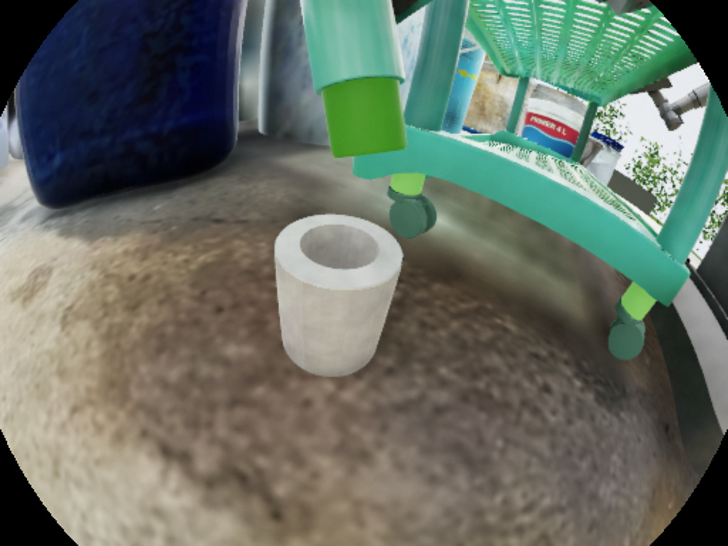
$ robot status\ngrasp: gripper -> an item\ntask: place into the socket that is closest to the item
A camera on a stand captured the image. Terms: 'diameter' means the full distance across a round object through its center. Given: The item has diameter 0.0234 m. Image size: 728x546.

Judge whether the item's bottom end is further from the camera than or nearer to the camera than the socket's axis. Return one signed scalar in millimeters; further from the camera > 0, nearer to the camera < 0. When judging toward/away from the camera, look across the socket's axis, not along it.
3.0
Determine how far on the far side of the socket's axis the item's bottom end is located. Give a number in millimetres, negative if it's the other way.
3.0
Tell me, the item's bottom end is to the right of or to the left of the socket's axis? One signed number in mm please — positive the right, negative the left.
4.6
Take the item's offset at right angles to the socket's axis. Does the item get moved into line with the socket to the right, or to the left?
left
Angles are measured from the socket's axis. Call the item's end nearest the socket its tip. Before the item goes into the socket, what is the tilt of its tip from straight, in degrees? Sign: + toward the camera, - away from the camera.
+11°
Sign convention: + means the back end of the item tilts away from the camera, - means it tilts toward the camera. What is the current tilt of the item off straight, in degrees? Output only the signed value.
+11
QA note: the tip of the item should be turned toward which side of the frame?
Left
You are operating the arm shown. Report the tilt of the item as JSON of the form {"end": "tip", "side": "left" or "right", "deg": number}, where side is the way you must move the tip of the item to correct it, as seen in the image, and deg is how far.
{"end": "tip", "side": "left", "deg": 17}
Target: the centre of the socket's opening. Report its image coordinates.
(339, 244)
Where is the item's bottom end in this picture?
(370, 152)
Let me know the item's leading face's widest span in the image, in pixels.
75 px
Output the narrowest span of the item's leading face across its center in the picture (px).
4 px
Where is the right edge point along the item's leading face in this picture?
(407, 147)
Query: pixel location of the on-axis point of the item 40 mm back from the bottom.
(348, 15)
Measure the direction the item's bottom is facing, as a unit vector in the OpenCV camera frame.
[0.14, 0.87, 0.47]
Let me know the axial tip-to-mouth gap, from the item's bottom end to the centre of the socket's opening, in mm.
28.2 mm
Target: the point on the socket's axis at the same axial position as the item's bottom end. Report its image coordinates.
(351, 152)
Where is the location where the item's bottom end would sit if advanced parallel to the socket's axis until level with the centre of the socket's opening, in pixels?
(355, 240)
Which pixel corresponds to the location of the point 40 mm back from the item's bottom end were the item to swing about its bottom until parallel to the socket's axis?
(396, 6)
